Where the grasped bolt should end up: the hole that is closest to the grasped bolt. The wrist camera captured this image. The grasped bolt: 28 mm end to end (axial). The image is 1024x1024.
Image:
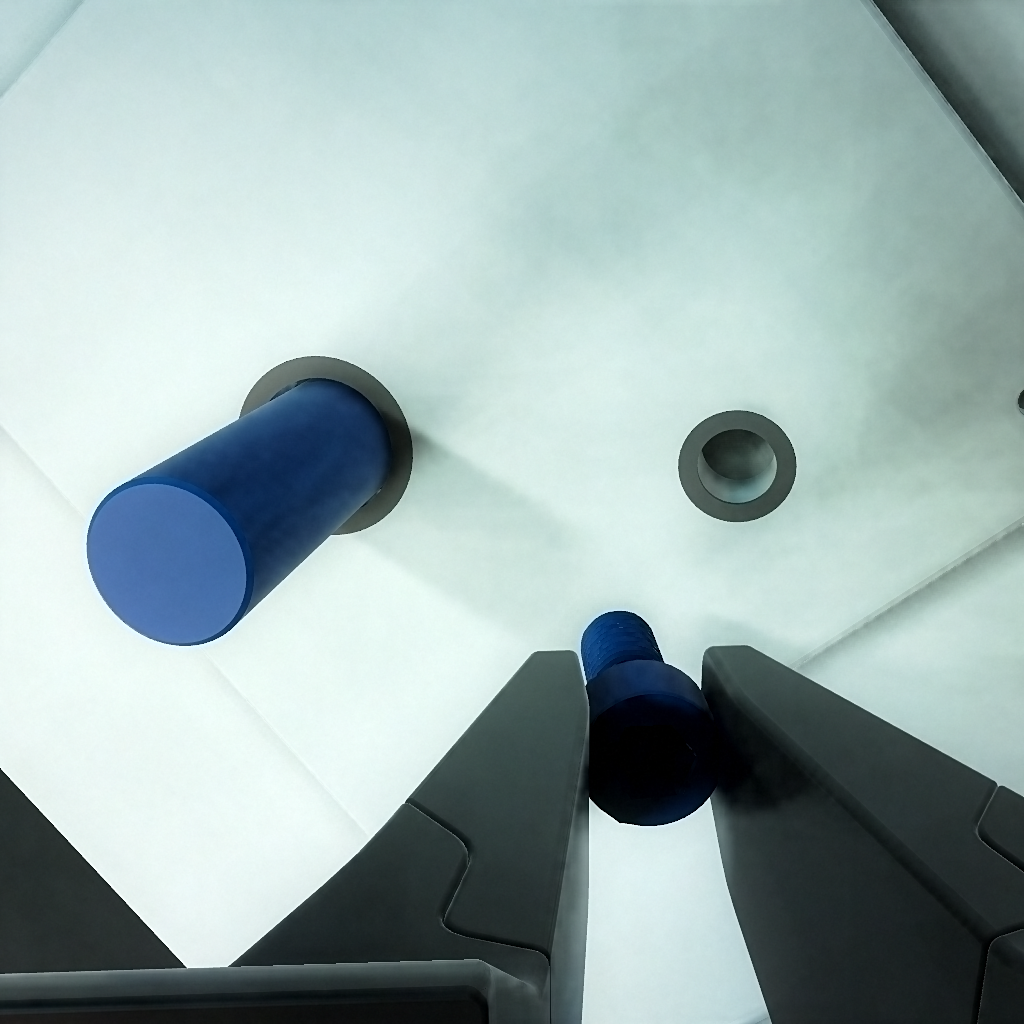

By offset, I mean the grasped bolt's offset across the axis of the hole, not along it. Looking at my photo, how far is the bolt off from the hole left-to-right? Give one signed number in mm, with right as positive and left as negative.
-9 mm
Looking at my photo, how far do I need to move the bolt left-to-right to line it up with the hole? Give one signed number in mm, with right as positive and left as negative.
+9 mm
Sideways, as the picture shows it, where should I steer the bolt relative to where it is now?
Further right
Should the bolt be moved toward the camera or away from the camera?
toward the camera
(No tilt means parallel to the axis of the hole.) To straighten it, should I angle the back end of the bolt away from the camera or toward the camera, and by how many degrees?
Away from the camera, 6 degrees
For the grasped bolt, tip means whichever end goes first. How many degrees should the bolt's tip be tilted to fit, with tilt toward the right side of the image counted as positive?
12°
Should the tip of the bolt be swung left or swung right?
It should be swung right.
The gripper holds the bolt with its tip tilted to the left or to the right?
The tip is tilted to the left.
